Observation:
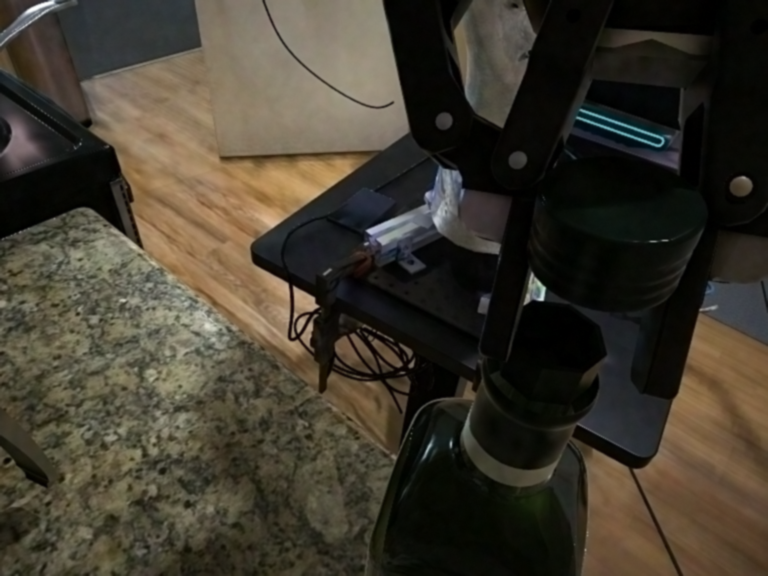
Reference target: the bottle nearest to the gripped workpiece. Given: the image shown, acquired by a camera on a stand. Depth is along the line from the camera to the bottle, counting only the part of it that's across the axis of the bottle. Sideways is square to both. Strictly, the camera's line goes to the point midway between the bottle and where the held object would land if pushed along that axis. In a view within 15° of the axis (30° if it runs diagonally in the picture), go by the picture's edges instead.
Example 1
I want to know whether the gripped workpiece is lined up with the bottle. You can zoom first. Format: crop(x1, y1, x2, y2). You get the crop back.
crop(408, 110, 768, 470)
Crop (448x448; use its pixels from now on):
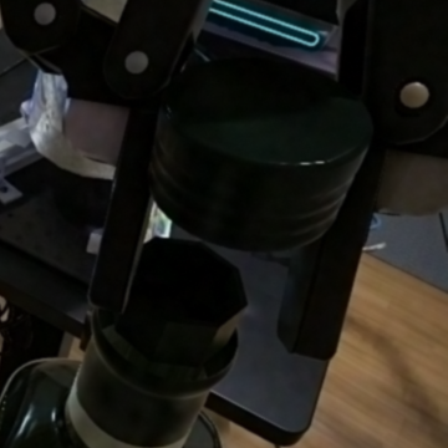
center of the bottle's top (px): [185, 279]
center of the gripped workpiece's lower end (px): [238, 188]
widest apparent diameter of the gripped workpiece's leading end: 192 px
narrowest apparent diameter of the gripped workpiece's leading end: 113 px
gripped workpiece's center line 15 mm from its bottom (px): [261, 116]
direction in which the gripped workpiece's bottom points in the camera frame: [0.04, 0.72, 0.69]
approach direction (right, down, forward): [-0.07, 0.73, 0.68]
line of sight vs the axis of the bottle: 46.5 degrees
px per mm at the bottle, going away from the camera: 3.3
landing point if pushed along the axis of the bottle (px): [190, 294]
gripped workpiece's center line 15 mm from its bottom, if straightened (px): [271, 116]

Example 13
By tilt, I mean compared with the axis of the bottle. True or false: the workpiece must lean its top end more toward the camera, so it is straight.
False

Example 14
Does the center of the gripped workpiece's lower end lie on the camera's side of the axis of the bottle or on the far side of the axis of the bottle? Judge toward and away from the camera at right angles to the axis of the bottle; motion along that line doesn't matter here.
camera's side

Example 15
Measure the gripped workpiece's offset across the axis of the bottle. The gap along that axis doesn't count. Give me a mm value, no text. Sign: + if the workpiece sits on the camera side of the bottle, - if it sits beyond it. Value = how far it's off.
3.7

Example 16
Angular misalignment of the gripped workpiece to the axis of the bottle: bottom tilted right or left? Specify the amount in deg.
right, 5.1 degrees
